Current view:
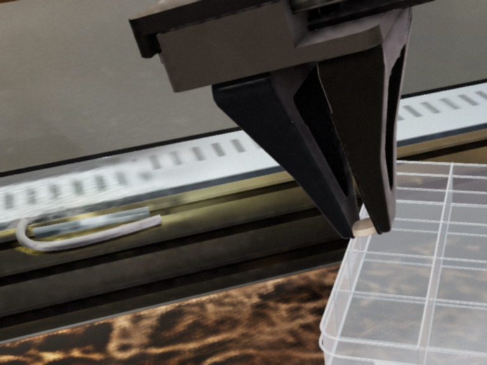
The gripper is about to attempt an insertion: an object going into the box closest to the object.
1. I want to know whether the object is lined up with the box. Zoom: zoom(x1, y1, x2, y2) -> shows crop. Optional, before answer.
zoom(257, 130, 487, 360)
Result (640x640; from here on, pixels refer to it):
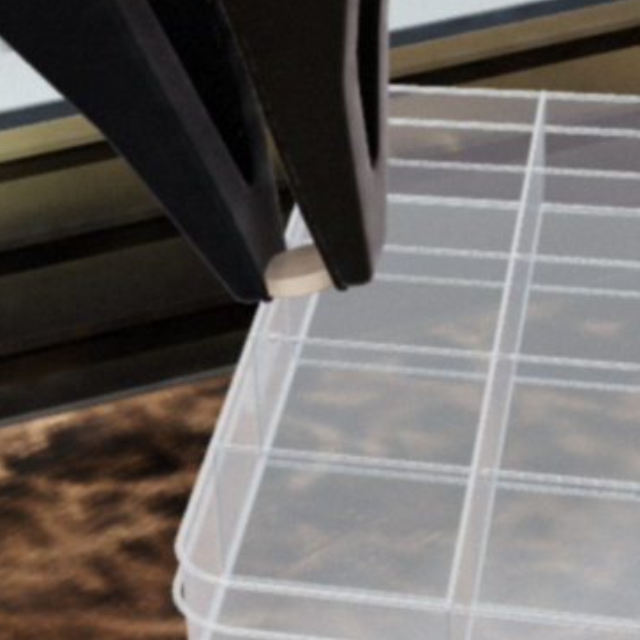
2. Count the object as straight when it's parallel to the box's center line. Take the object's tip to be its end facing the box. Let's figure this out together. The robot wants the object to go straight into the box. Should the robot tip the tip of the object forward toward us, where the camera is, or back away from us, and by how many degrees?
Back away from us, 12 degrees.
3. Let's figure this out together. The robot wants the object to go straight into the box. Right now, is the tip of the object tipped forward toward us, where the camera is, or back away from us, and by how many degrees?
Forward toward us, 12 degrees.
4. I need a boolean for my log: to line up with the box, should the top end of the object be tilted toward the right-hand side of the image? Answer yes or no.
yes
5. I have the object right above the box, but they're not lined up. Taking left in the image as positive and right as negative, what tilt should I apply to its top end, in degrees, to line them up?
-13°
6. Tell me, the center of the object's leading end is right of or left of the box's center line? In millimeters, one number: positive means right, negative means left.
-9.7
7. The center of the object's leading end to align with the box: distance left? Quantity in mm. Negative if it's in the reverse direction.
-9.7
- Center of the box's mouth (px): [384, 295]
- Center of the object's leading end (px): [309, 286]
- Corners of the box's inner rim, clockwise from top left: [287, 243], [510, 257], [492, 353], [254, 334]
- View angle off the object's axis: 72 degrees
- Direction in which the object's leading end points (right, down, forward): [0.29, 0.93, 0.22]
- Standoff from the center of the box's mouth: 2.2 mm
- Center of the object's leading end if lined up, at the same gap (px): [384, 281]
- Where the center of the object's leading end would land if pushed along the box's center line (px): [310, 301]
